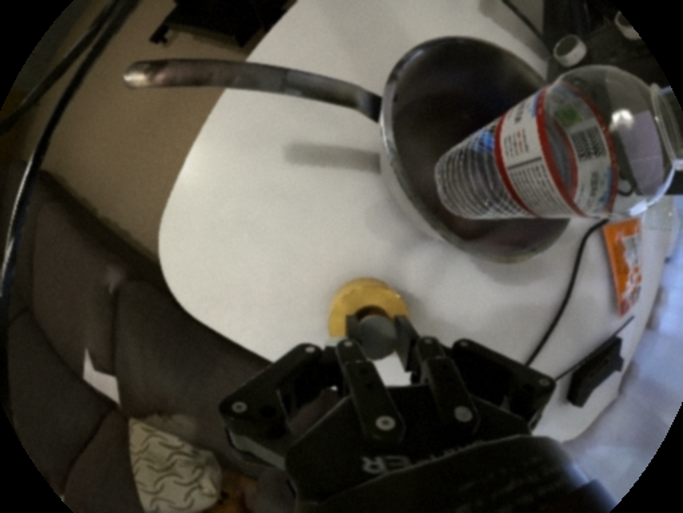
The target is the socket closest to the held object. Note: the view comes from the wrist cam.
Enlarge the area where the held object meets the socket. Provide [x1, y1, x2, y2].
[290, 260, 430, 400]
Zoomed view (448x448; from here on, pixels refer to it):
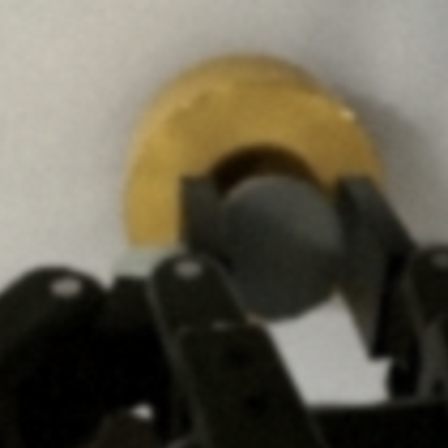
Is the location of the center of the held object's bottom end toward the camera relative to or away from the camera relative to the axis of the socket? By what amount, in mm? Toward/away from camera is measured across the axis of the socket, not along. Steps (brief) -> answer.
Leading end at (268, 243), socket at (257, 211)
Gap along the axis ≈ 16.0 mm
Pushed straight in, it lands at (259, 215)
Its miss has a component of 4.0 px away from the camera
Scale that way ≈ 3.9 px/mm
Offset = 4.0 / 3.9 = 1.0 mm
=> away, 1.0 mm
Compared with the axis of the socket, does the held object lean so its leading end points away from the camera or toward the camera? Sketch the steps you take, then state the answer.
Leading end at (268, 243)
10 mm back along its center line: (275, 247)
If it were straight, that would be at (274, 264)
The difference has a component of 14.3 px toward the camera
At about 4.34 px/mm, that's 14.3 / 4.34 = 3.3 mm
Its rear end leans asin(3.3 / 10) = 19° that way, so its leading end points away from the camera
=> away
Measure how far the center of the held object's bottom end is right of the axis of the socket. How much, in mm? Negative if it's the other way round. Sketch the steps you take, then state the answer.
Leading end at (268, 243), socket at (257, 211)
Gap along the axis ≈ 16.0 mm
Pushed straight in, it lands at (259, 215)
Its miss has a component of 0.5 px right
Scale that way ≈ 4.29 px/mm
Offset = 0.5 / 4.29 = 0.1 mm
=> +0.1
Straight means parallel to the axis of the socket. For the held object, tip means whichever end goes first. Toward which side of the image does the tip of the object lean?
Left
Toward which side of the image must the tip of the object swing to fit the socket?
Right
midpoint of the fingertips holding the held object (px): (271, 217)
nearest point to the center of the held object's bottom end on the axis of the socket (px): (266, 240)
